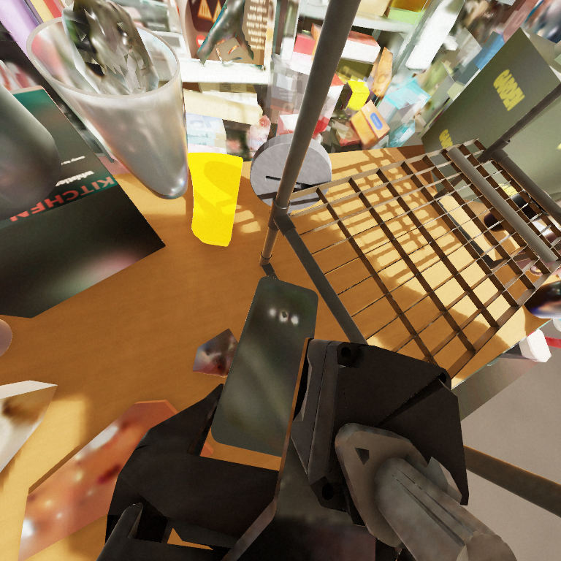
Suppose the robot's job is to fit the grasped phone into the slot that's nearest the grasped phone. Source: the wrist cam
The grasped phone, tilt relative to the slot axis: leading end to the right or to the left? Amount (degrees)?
9° right
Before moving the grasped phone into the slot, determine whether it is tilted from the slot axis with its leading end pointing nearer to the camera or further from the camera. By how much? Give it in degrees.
15° further
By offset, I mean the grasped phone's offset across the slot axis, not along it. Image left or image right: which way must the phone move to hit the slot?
Image left
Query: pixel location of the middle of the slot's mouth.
(290, 183)
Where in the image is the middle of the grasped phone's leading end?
(289, 284)
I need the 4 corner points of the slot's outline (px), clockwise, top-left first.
(265, 175), (315, 185), (312, 191), (265, 181)
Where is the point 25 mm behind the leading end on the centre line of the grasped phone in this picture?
(285, 303)
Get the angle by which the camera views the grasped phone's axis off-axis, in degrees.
57
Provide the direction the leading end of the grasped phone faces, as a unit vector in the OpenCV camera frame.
[0.21, -0.81, 0.55]
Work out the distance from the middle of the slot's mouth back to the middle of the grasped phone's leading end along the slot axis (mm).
150.8
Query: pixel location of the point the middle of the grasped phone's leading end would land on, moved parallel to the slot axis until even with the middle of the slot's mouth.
(292, 183)
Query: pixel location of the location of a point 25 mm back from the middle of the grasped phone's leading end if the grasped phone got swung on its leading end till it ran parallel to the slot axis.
(289, 305)
